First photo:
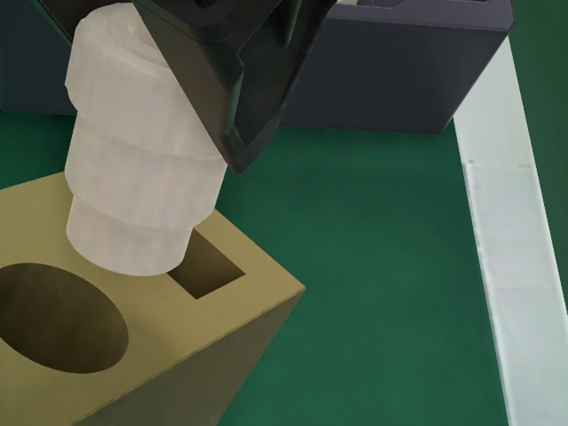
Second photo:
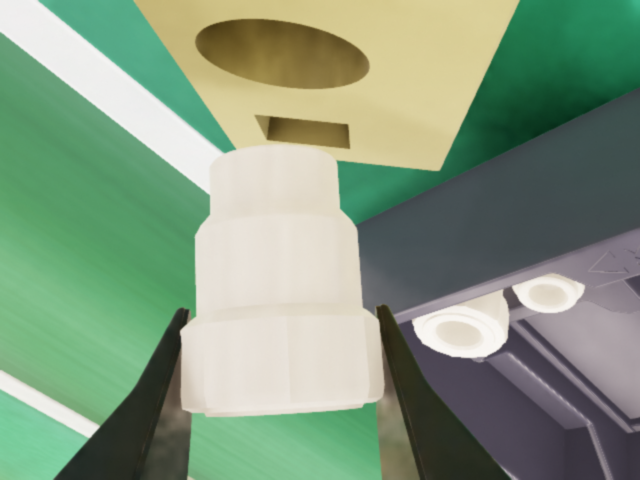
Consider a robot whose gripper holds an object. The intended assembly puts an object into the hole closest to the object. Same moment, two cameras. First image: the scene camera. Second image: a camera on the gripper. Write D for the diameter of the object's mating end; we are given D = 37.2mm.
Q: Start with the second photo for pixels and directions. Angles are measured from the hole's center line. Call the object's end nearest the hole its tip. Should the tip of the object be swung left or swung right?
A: It should be swung right.
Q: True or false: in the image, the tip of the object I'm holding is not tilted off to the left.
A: False
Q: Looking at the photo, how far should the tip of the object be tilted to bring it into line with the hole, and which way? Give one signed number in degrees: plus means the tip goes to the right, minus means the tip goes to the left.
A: 10°
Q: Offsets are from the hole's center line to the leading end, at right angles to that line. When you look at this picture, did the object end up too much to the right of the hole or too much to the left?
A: right
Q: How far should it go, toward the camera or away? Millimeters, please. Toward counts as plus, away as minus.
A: +13 mm
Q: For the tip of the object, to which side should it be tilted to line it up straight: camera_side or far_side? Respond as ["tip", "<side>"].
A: ["tip", "camera_side"]
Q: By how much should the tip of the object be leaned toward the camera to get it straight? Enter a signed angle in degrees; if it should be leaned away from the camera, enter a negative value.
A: 6°
